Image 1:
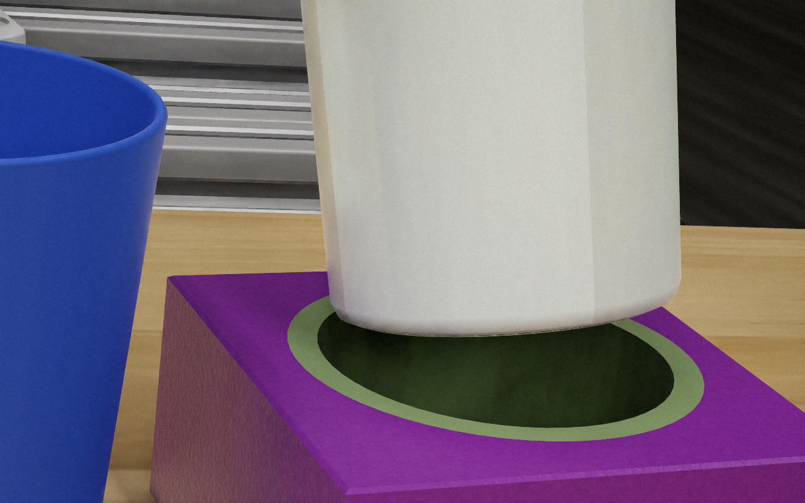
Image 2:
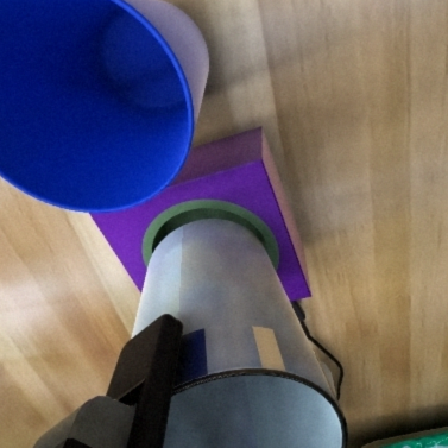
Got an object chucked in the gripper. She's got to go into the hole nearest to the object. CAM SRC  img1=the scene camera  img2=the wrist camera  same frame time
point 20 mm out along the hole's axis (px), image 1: x=509, y=253
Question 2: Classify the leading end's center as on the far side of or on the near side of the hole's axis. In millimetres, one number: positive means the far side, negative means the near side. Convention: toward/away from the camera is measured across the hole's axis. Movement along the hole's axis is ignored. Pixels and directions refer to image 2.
0.7
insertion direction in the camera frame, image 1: [-0.11, 0.94, 0.32]
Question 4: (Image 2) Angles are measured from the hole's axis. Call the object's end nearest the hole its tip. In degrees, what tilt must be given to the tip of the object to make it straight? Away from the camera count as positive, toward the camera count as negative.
-12°
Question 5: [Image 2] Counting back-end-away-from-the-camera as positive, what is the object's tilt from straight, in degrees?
-12 degrees
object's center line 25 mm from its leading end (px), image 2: x=212, y=299
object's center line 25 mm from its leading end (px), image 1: x=497, y=174
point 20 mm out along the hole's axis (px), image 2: x=205, y=283
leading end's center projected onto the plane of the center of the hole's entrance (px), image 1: x=499, y=353
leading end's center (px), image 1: x=506, y=308
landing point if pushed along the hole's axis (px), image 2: x=211, y=258
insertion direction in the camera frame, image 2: [0.02, -0.44, 0.90]
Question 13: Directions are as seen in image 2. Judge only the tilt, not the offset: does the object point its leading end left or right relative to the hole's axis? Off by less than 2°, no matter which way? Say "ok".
left
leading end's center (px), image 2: x=209, y=269
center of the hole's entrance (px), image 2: x=210, y=257
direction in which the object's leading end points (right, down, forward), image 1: [0.07, 0.99, 0.13]
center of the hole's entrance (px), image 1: x=495, y=354
